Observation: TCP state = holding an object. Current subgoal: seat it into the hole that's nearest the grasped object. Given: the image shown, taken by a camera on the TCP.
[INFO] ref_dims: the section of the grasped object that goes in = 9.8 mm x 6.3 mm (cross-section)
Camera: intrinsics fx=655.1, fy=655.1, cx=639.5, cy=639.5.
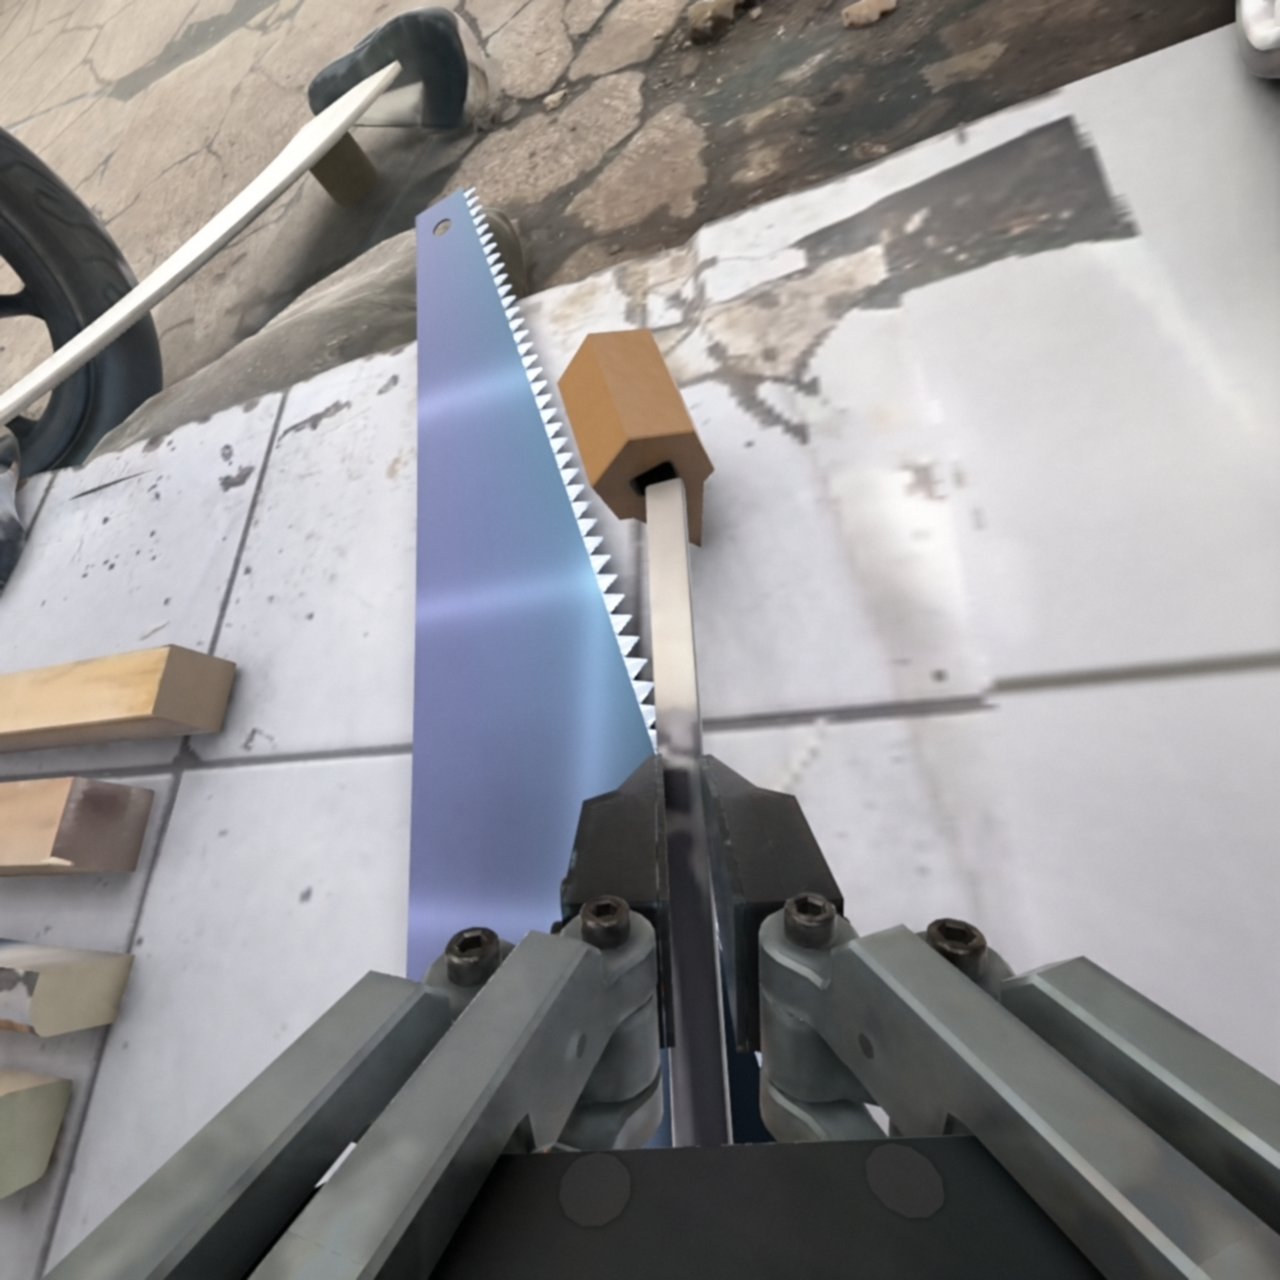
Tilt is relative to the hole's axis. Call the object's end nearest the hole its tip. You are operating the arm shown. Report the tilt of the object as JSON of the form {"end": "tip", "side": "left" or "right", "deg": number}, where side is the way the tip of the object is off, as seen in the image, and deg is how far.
{"end": "tip", "side": "right", "deg": 14}
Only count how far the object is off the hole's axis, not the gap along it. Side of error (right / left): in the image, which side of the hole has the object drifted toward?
Right
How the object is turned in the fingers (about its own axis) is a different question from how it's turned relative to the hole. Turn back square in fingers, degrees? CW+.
+10°
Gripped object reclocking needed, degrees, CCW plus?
-10°
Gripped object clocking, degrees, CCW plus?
+10°
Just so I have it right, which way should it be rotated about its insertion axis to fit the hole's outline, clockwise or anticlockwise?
Anticlockwise
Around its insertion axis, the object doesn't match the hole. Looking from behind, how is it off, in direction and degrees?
Clockwise by 11°
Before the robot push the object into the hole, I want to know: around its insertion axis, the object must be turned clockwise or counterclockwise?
Counterclockwise
